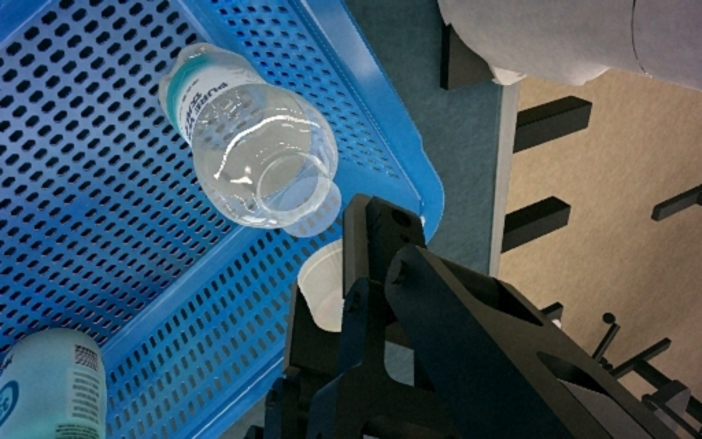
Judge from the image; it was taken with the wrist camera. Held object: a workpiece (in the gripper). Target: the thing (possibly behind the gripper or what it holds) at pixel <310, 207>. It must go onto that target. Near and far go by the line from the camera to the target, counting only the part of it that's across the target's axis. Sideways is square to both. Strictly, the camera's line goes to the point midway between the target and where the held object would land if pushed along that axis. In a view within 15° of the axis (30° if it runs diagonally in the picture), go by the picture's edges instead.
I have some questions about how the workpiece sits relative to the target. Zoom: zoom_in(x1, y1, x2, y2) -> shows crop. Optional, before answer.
zoom_in(190, 130, 410, 350)
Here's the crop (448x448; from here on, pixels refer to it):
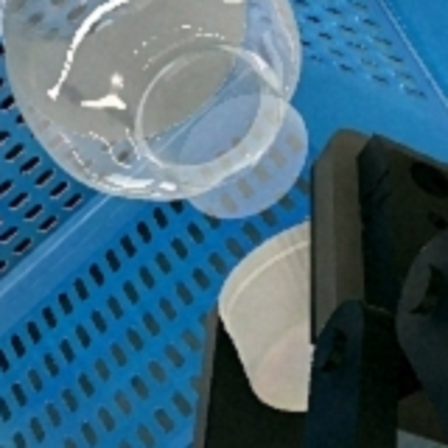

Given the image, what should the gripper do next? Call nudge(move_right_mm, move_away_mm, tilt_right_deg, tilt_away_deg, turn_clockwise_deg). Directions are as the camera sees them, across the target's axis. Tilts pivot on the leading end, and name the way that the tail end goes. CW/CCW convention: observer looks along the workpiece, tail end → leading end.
nudge(4.0, -1.2, 14, -13, 0)

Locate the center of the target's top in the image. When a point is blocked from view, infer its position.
[244, 158]

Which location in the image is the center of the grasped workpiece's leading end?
[314, 277]

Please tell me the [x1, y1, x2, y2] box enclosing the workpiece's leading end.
[218, 211, 406, 336]

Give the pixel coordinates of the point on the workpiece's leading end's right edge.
[402, 229]

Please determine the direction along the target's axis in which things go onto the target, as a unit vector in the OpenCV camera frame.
[-0.46, -0.47, 0.76]

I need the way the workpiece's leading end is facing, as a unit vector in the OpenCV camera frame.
[-0.35, -0.73, 0.58]

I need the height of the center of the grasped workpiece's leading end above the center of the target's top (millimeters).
33 mm

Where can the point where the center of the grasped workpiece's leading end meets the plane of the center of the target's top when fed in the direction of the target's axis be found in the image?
[231, 176]

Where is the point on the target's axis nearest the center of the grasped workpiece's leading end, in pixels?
[330, 255]
